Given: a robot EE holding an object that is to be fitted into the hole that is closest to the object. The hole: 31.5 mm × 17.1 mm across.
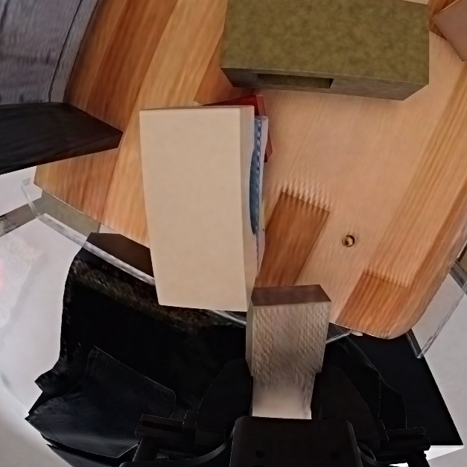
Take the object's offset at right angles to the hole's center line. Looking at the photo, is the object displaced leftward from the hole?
No
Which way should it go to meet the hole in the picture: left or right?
Left
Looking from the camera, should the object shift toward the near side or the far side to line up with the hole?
Far side
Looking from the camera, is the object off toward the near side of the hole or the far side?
Near side
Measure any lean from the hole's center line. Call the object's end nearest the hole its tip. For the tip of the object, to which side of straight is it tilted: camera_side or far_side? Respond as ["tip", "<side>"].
["tip", "camera_side"]
